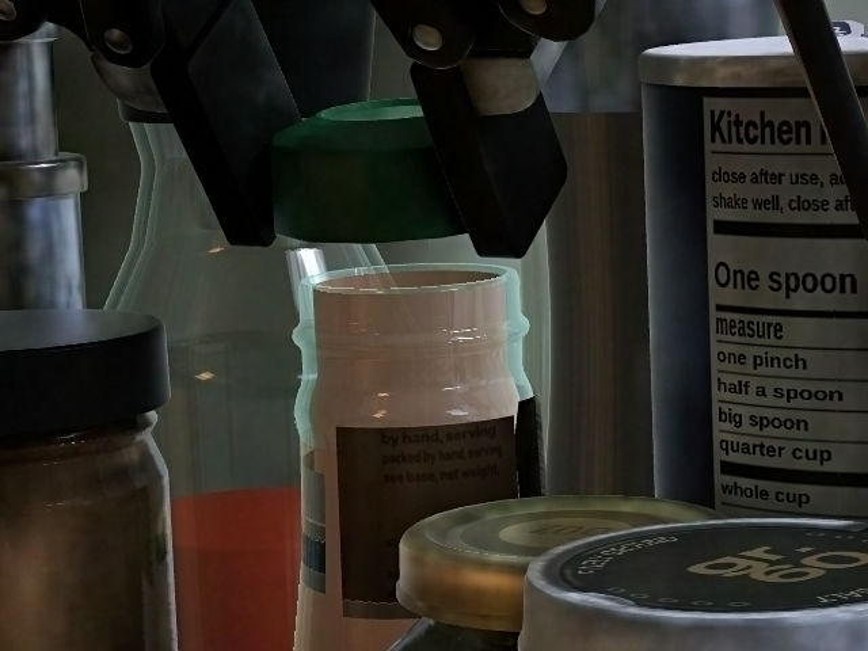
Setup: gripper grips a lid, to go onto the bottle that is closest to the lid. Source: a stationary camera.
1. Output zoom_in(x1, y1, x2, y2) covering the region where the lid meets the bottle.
zoom_in(220, 0, 580, 360)
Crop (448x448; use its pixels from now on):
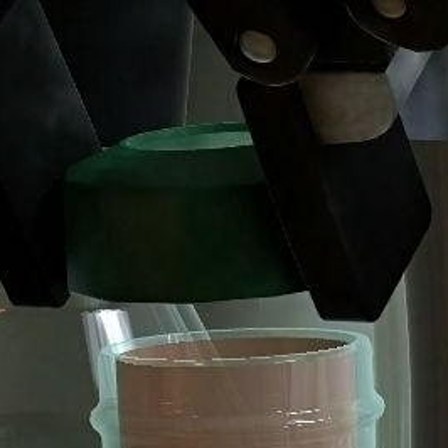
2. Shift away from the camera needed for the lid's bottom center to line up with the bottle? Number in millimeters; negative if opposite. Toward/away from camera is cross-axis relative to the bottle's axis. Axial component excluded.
2
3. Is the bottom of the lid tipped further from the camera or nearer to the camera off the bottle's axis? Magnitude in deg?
4° further
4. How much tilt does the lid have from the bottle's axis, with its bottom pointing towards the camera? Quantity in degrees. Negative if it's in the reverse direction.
-4
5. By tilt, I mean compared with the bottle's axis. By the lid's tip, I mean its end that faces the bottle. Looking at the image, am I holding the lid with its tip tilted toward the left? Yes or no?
No
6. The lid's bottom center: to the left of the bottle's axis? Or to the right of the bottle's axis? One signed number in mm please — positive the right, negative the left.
0
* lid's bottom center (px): (227, 273)
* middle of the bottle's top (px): (234, 343)
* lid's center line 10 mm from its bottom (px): (221, 194)
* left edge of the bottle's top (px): (96, 349)
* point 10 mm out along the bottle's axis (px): (231, 264)
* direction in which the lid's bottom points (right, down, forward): [0.08, 0.98, 0.21]
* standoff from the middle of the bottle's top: 9 mm
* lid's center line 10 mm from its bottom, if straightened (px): (224, 194)
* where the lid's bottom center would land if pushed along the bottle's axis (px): (230, 345)
